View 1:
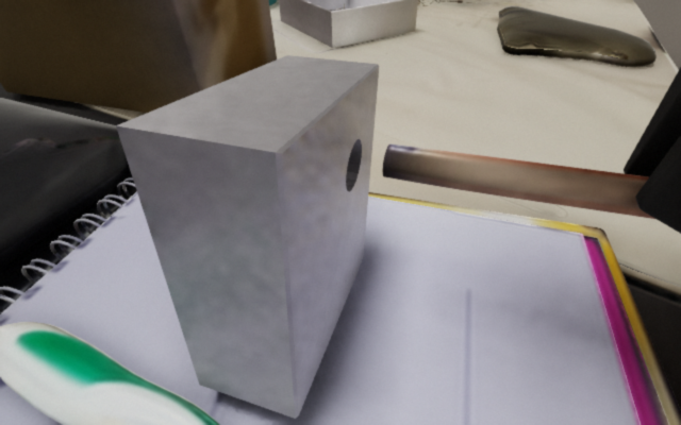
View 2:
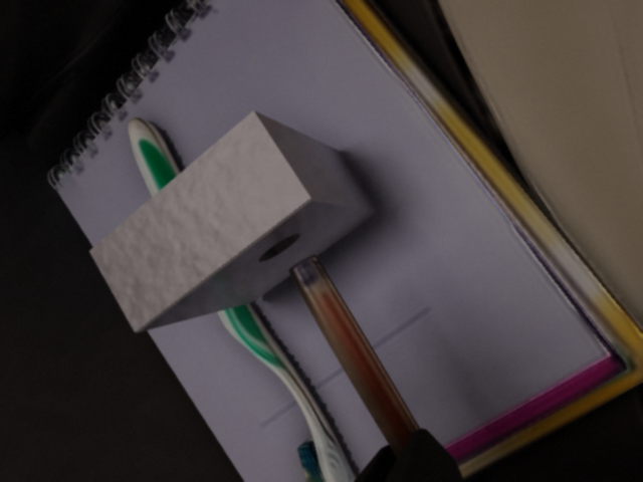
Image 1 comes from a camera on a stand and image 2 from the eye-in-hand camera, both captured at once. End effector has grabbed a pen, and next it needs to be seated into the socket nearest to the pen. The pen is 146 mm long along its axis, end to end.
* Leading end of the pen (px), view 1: [386, 160]
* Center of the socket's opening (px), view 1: [354, 165]
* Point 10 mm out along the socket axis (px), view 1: [391, 171]
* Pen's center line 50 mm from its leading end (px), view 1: [601, 190]
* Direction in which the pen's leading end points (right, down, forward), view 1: [-0.94, -0.18, 0.27]
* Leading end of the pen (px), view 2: [301, 262]
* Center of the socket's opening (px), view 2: [279, 247]
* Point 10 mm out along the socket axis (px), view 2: [297, 276]
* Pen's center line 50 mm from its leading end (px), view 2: [394, 418]
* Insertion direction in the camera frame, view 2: [-0.54, -0.82, 0.18]
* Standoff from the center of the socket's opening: 7.8 mm
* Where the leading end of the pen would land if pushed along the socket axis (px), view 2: [287, 240]
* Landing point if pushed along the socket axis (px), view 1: [358, 155]
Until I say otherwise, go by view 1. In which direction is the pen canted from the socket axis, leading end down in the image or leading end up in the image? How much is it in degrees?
Down, 1°
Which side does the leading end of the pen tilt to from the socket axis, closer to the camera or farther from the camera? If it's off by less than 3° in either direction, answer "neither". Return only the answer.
neither
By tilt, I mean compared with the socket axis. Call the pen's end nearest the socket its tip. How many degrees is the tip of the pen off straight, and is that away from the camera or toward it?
2°, away from the camera
